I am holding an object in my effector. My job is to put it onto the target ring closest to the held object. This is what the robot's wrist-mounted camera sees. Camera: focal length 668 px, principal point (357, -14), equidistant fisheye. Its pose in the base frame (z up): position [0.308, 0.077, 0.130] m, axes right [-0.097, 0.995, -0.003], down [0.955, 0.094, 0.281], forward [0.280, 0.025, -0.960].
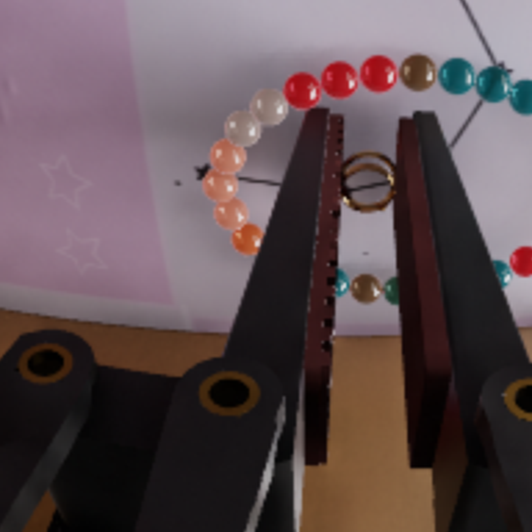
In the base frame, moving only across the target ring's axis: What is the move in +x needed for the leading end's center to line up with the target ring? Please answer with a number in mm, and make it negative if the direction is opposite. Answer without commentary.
6

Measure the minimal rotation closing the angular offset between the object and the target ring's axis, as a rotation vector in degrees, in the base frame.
[-2, 22, 0]

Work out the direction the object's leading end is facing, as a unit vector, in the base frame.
[0.37, 0.03, -0.93]

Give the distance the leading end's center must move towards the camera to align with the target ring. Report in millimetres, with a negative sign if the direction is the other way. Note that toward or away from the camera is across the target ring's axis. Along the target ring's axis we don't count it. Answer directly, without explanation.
-6

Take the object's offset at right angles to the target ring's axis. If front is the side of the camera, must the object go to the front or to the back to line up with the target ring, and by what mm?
To the back, 6 mm.

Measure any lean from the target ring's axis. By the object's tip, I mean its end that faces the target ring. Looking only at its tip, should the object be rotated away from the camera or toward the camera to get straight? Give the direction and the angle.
Toward the camera, 22°

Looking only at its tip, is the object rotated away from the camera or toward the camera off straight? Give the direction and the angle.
Away from the camera, 22°
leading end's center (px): (366, 180)
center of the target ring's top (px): (368, 192)
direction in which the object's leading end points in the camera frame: [-0.01, 0.10, 0.99]
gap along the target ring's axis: 5 mm
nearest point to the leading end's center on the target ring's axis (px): (368, 205)
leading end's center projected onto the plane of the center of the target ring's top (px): (366, 167)
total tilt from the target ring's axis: 22°
